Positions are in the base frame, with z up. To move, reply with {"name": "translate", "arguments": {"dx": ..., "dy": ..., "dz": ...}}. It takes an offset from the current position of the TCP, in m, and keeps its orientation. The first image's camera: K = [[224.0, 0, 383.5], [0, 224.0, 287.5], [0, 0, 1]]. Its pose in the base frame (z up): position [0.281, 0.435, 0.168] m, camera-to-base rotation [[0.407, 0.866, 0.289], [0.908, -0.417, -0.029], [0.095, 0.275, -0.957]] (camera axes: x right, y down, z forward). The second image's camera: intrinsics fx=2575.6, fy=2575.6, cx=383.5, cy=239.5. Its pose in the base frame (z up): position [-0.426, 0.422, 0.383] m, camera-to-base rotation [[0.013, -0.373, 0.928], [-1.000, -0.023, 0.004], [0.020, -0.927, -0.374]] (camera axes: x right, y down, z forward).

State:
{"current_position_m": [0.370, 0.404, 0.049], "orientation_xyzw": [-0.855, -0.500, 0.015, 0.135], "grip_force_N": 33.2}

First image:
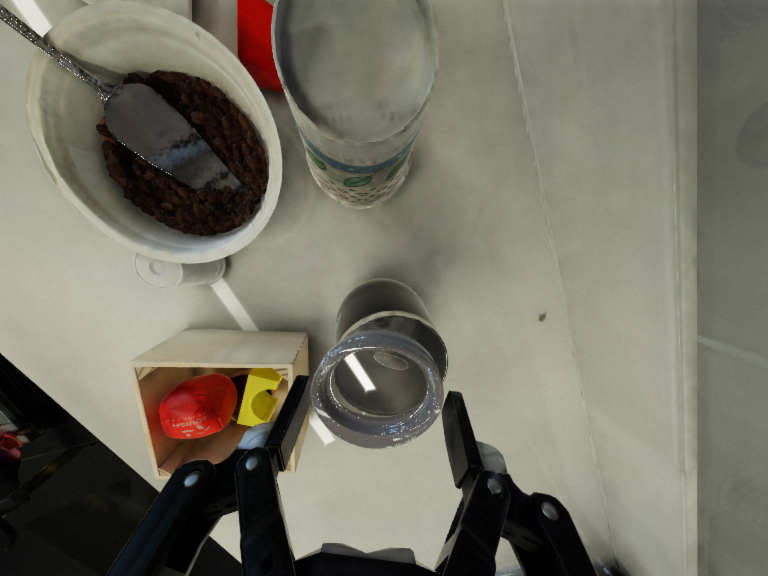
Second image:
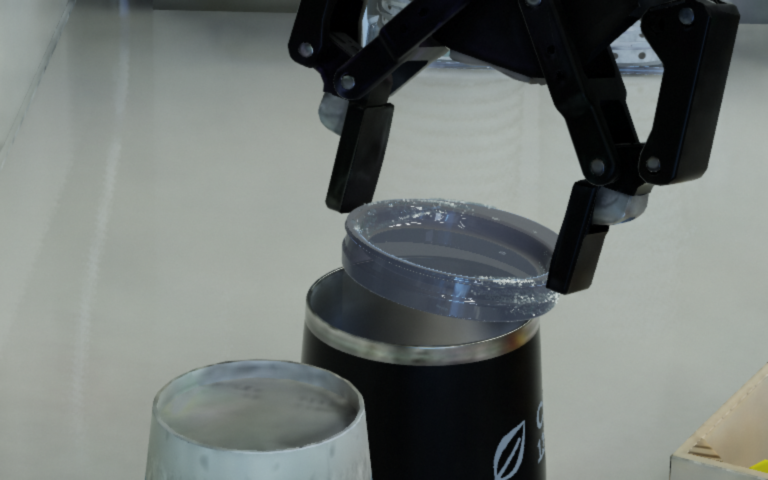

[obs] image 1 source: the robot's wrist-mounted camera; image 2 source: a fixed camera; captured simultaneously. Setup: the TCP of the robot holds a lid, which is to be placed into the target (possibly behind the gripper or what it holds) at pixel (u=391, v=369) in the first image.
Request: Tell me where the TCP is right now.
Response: [0.370, 0.404, 0.049]
